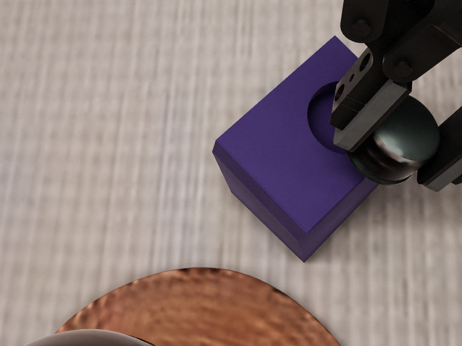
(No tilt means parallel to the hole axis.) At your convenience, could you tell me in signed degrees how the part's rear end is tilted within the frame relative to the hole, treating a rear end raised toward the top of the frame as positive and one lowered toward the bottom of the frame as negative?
+11.7°

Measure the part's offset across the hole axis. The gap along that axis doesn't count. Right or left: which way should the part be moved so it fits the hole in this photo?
left

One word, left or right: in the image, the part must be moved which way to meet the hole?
left

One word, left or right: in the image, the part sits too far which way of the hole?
right

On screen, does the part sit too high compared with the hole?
No

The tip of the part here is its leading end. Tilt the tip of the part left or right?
Right
